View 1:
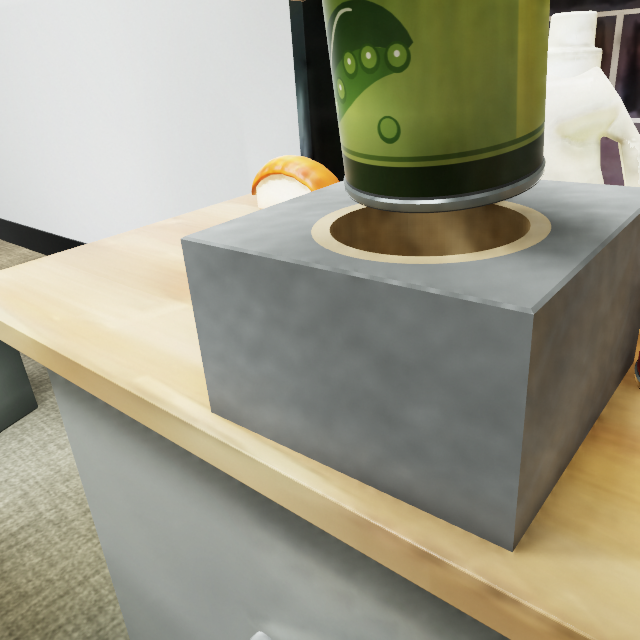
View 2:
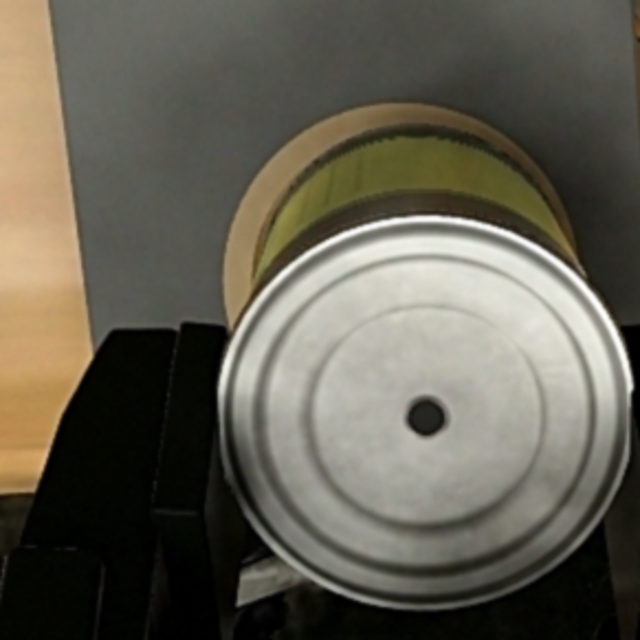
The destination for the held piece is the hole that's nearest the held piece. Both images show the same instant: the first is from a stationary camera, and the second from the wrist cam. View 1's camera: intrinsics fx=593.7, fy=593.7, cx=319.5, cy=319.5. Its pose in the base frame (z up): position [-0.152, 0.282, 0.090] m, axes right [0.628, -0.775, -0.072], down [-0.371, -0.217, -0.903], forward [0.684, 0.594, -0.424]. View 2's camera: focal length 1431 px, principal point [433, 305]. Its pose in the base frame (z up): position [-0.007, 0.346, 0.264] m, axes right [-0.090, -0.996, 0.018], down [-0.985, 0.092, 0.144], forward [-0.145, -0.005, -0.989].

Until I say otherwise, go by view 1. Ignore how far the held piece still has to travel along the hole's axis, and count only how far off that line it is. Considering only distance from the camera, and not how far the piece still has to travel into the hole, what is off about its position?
It is too far from the camera
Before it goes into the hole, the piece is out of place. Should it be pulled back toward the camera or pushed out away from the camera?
Pulled back
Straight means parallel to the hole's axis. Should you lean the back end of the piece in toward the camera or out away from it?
away
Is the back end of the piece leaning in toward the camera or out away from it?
toward
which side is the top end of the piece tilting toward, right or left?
left
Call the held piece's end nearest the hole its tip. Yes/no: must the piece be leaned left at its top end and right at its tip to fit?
no
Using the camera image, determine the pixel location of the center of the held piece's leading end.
[441, 175]
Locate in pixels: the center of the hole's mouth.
[427, 223]
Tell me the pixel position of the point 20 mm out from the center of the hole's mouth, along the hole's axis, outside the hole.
[427, 133]
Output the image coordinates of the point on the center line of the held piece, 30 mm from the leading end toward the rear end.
[434, 29]
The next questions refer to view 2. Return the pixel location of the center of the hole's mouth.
[401, 282]
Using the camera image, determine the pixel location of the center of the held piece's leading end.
[414, 273]
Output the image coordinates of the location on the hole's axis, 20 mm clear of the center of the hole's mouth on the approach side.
[401, 301]
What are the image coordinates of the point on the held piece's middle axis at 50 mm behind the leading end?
[423, 386]
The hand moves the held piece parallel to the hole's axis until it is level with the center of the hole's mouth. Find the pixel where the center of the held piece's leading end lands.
[414, 265]
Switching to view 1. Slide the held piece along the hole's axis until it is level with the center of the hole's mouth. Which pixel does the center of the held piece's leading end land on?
[440, 222]
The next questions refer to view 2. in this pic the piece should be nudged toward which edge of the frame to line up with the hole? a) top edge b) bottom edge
b
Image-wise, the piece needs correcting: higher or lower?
Lower
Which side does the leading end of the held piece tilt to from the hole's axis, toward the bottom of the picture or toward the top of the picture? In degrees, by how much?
Up, 7°
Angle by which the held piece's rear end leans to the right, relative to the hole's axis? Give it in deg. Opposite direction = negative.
1
